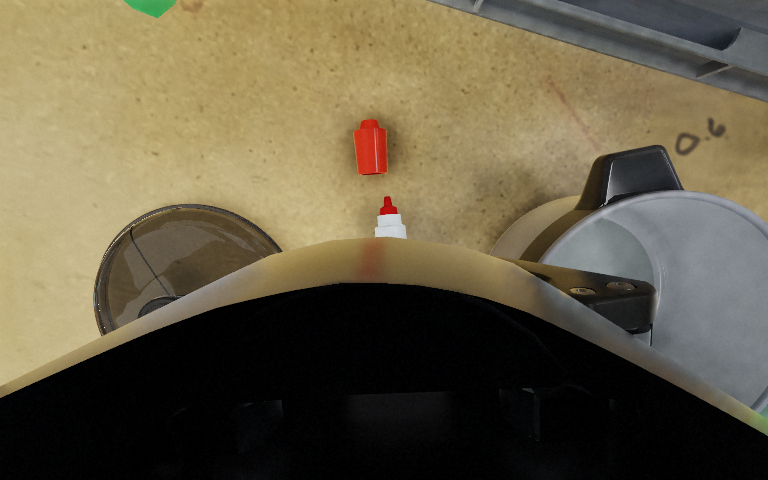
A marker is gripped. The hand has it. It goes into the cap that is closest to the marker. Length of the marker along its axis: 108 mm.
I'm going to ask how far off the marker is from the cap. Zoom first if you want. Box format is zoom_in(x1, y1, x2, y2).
zoom_in(330, 140, 430, 240)
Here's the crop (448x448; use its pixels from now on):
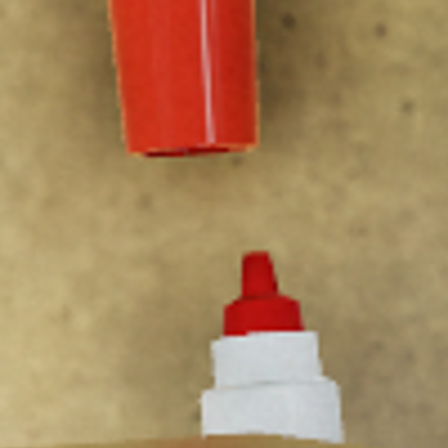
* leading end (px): (256, 253)
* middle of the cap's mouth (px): (192, 151)
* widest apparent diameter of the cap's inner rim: 109 px
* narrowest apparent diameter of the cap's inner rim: 7 px
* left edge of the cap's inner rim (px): (138, 155)
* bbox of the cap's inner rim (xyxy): [138, 146, 246, 156]
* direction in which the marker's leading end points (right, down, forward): [-0.09, -1.00, 0.00]
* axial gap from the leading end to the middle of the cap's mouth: 12.8 mm
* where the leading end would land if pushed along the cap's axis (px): (248, 143)
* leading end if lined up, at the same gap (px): (200, 256)
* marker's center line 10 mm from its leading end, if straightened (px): (261, 337)

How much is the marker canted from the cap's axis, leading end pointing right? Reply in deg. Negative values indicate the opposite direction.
-1
